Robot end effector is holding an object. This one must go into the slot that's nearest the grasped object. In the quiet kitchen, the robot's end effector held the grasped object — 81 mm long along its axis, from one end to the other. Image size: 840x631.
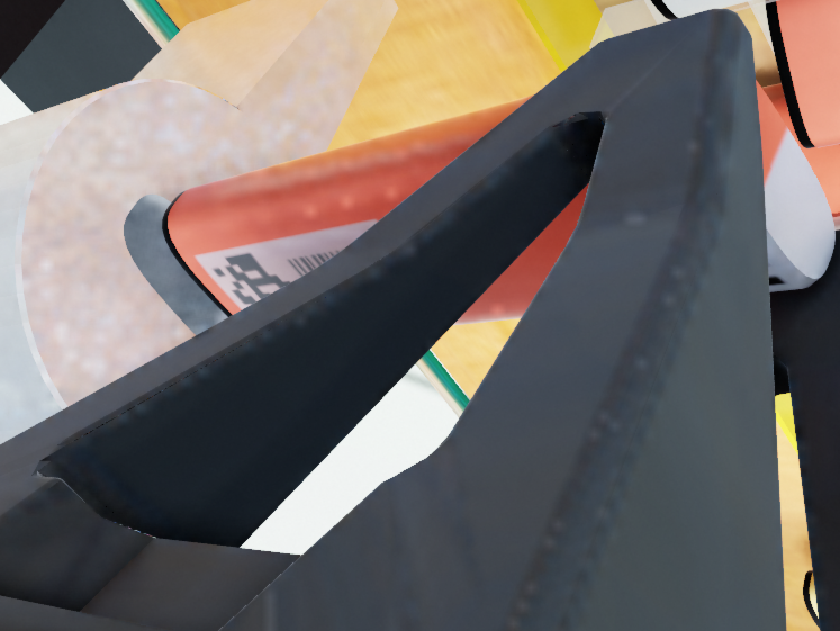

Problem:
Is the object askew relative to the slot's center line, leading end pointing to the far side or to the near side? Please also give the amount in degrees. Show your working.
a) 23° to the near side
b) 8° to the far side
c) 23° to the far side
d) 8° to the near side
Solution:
Leading end at (230, 268)
50 mm back along its center line: (510, 216)
If it were straight, that would be at (547, 209)
The difference has a component of 33.8 px to the near side
At about 5.08 px/mm, that's 33.8 / 5.08 = 6.7 mm
Its back end leans asin(6.7 / 50) = 8° that way, so its leading end points to the far side
So: b
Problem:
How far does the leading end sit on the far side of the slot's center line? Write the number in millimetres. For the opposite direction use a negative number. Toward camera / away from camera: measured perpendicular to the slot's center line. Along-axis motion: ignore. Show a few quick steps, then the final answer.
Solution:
Leading end at (230, 268), slot at (191, 275)
Gap along the axis ≈ 7.2 mm
Pushed straight in, it lands at (194, 274)
Its miss has a component of 3.1 px to the far side
Scale that way ≈ 5.49 px/mm
Offset = 3.1 / 5.49 = 0.6 mm
So: 0.6
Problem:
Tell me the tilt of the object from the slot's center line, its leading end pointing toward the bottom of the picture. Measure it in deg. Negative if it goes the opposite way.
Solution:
0
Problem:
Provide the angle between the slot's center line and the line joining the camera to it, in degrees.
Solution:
42
